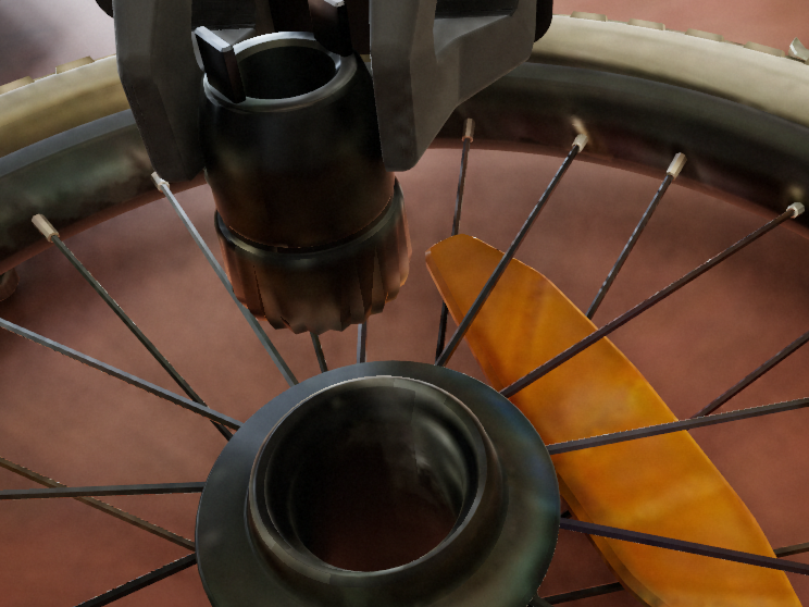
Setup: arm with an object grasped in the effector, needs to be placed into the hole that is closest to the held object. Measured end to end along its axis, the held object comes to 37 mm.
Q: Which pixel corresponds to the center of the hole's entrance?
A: (372, 468)
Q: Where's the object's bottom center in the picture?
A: (324, 277)
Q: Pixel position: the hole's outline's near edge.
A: (393, 567)
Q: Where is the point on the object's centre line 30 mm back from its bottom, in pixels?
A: (283, 76)
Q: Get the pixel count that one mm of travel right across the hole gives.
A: 6.5
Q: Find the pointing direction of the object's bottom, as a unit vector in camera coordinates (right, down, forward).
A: [0.03, 0.69, 0.72]
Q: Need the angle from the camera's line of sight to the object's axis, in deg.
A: 47°
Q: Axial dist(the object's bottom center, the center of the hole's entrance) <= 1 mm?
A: No
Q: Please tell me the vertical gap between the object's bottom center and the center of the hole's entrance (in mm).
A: 33 mm
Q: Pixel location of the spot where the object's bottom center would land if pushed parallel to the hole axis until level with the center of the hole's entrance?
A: (356, 424)
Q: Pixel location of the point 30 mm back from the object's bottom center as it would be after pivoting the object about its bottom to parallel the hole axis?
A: (281, 77)
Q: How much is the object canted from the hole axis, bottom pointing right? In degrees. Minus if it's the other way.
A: -1
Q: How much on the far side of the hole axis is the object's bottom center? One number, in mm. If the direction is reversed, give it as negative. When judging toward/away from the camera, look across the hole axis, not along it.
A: 9
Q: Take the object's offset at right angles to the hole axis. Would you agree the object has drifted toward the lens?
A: No
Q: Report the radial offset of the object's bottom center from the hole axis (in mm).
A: 9 mm
